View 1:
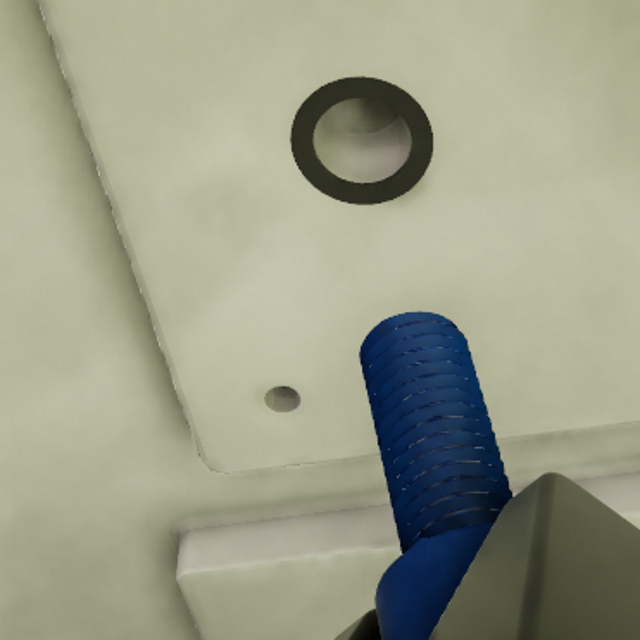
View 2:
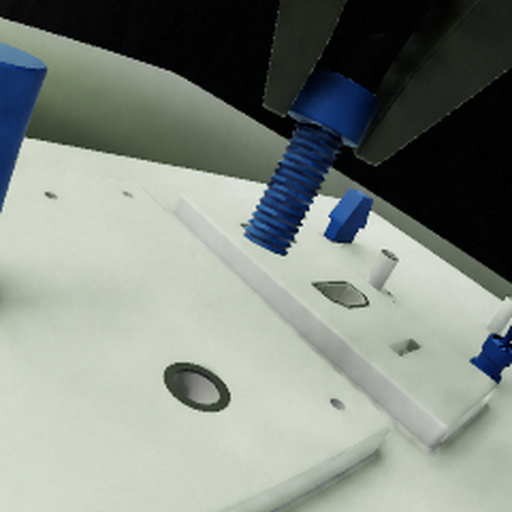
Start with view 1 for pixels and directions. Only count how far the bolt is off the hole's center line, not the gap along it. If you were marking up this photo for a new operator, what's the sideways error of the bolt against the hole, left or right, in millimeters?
Right, 3 mm

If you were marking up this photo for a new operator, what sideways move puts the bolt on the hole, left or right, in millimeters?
Left, 3 mm

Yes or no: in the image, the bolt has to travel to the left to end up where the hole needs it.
Yes

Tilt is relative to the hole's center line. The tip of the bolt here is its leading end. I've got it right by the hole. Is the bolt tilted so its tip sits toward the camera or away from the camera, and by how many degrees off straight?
Tip toward the camera, 8°

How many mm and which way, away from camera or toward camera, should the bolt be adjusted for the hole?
2 mm toward the camera.

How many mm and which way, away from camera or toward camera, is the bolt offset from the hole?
2 mm away from the camera.

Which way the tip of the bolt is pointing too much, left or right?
It points too much to the left.

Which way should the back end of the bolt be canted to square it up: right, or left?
It should be canted left.
